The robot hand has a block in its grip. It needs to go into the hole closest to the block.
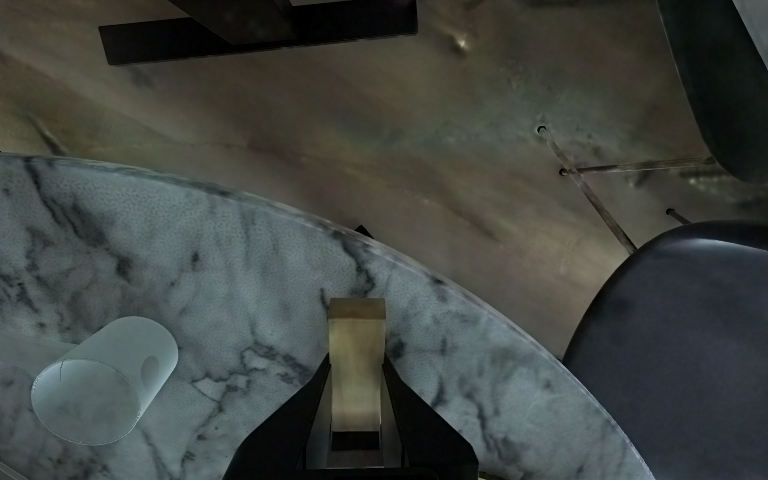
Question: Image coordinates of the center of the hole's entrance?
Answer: [355, 434]
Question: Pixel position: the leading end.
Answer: [356, 419]
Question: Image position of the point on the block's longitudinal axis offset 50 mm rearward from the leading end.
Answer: [357, 350]
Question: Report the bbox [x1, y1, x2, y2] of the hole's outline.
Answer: [329, 419, 380, 451]
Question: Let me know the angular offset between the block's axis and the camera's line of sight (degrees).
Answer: 35°
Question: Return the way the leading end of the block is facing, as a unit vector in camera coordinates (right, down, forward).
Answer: [-0.04, 0.87, 0.50]
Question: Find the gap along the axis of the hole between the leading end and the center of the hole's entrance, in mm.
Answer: 4.2 mm
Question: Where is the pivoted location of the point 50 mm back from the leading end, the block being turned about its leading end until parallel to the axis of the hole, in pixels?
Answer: [356, 365]
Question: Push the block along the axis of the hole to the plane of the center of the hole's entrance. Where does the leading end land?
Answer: [356, 423]
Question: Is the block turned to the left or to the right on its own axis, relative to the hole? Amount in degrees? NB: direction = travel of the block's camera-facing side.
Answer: Left, 1°
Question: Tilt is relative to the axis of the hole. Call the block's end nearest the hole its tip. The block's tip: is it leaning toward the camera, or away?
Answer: toward
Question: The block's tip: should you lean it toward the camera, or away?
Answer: away
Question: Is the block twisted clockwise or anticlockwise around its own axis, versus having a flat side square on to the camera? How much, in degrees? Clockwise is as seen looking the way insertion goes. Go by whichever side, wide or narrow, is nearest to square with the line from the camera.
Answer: Clockwise, 1°
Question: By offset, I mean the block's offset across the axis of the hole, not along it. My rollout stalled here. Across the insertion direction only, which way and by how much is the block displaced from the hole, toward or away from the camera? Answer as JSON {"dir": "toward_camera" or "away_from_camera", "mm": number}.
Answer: {"dir": "away_from_camera", "mm": 5.8}
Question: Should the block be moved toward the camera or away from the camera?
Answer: toward the camera
